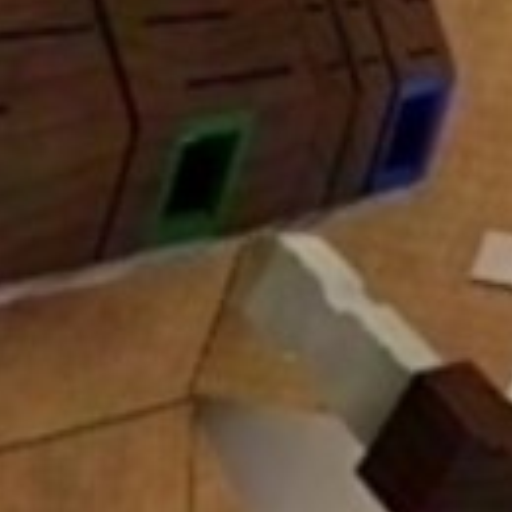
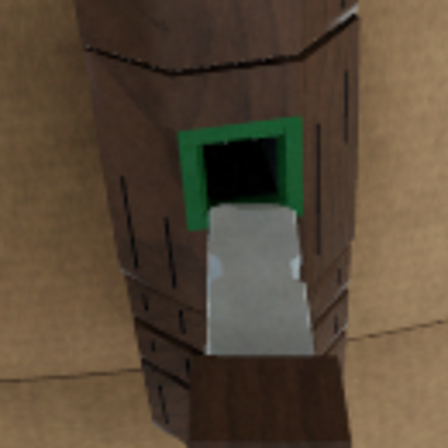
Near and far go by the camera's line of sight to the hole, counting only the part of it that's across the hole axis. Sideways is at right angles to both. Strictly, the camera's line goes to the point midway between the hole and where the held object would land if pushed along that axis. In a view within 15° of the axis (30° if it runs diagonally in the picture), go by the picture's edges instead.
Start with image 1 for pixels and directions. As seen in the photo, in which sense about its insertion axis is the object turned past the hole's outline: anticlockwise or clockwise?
clockwise
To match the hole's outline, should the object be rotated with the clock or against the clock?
against
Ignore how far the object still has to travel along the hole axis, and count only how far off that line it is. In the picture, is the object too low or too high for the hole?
It's too low in the picture.
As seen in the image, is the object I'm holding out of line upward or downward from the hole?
downward
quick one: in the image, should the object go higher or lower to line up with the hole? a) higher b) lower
a
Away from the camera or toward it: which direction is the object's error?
Toward the camera.
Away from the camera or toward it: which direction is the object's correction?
Away from the camera.
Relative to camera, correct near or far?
Far
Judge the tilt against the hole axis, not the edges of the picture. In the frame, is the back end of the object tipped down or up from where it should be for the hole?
down
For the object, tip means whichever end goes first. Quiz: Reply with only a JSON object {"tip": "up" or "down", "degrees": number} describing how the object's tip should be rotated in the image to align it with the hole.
{"tip": "down", "degrees": 7}
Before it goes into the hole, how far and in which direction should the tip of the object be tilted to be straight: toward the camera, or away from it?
3° away from the camera
